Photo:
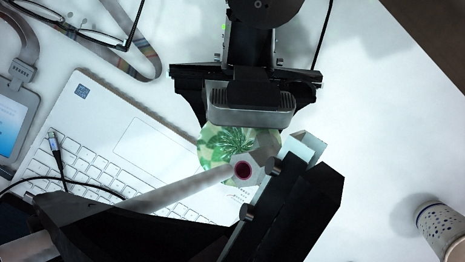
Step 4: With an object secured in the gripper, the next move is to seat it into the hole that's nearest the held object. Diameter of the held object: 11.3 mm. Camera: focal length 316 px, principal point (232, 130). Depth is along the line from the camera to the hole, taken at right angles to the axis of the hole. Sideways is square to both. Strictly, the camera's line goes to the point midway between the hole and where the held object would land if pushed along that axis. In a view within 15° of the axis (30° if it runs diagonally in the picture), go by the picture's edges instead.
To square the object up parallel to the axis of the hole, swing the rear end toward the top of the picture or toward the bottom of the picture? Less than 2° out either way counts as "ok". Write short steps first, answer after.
Leading end at (227, 170)
50 mm back along its center line: (186, 187)
If it were straight, that would be at (187, 185)
The difference has a component of 1.7 px toward the bottom of the picture
At about 1.63 px/mm, that's 1.7 / 1.63 = 1.0 mm
Its rear end leans asin(1.0 / 50) = 1° that way, so its leading end points toward the top of the picture
Answer: ok
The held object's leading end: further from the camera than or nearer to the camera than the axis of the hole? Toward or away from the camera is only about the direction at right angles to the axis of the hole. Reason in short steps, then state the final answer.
Leading end at (227, 170), hole at (243, 170)
Gap along the axis ≈ 17.8 mm
Pushed straight in, it lands at (238, 166)
Its miss has a component of 3.2 px further from the camera
Scale that way ≈ 1.09 px/mm
Offset = 3.2 / 1.09 = 2.9 mm
Answer: Further
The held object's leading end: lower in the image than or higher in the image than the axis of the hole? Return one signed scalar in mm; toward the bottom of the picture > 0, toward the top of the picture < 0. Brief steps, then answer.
Leading end at (227, 170), hole at (243, 170)
Gap along the axis ≈ 17.8 mm
Pushed straight in, it lands at (238, 166)
Its miss has a component of 5.0 px toward the top of the picture
Scale that way ≈ 1.26 px/mm
Offset = 5.0 / 1.26 = 4.0 mm
Answer: -4.0
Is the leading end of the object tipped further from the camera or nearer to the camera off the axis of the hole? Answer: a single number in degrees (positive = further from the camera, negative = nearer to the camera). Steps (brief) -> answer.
If it were straight, the object would be seen about 32° from end-on
It's seen about 33° from end-on
Its rear end leans 33 - 32 = 1° further from the camera, so its leading end points nearer to the camera
Answer: -1
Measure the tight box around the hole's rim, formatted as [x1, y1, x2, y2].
[236, 162, 250, 178]
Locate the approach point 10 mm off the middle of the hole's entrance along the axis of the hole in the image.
(237, 172)
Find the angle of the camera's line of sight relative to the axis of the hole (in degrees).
29
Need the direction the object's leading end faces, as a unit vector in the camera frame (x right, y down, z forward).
[0.49, -0.09, 0.87]
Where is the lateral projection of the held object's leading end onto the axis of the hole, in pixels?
(232, 174)
